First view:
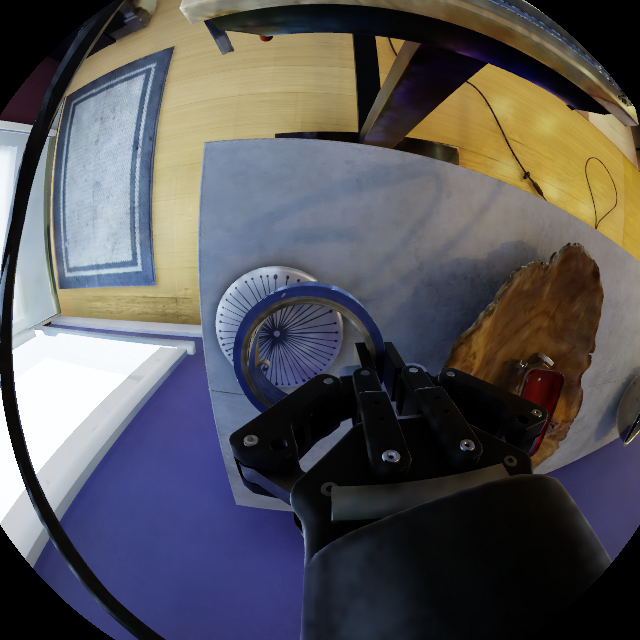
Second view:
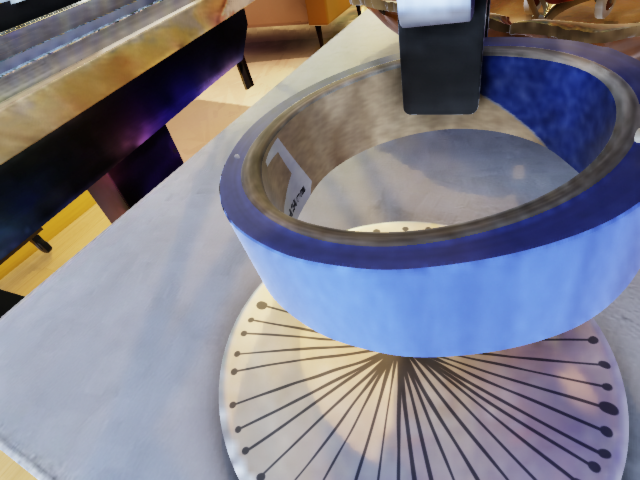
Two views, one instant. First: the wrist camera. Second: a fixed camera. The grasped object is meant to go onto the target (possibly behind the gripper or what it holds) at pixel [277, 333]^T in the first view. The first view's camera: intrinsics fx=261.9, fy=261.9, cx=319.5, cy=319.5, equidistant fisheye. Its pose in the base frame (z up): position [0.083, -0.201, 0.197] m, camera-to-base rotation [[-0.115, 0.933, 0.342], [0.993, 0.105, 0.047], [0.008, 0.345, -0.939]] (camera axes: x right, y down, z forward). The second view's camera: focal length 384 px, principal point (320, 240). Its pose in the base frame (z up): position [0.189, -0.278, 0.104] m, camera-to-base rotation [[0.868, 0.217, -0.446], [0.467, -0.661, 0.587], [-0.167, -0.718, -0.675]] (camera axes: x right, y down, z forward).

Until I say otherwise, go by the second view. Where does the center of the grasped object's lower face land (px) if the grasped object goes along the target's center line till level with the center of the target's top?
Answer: (422, 271)
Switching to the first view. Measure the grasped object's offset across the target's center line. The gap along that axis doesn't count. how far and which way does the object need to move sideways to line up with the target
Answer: 26 mm left
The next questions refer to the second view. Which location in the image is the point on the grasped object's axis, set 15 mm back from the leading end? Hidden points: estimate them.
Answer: (417, 152)
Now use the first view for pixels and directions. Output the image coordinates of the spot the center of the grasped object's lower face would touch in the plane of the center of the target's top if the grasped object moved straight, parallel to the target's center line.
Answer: (310, 334)
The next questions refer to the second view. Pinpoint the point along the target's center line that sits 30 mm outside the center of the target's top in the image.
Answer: (396, 269)
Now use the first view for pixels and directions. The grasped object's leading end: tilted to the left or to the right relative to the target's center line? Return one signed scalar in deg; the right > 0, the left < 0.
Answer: 2.1
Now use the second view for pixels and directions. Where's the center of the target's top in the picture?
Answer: (400, 342)
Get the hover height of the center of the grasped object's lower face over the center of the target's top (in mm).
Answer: 29 mm
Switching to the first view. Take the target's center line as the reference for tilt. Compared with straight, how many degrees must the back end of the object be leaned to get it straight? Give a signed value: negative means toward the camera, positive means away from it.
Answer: +5.8°
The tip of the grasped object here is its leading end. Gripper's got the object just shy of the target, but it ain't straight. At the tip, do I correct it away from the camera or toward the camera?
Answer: Toward
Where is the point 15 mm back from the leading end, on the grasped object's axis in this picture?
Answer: (308, 359)
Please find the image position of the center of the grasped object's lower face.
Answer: (309, 351)
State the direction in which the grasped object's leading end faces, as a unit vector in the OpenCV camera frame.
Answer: [0.00, -0.24, 0.97]
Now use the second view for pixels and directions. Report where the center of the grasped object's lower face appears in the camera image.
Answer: (423, 200)
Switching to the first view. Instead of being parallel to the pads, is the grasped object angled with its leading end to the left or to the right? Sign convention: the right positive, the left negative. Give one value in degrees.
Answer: -0.6
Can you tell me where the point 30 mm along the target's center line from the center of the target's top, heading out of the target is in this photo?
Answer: (270, 350)
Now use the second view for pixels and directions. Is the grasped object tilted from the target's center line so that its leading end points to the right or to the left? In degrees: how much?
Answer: right, 6.2°
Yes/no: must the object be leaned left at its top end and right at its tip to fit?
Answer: no
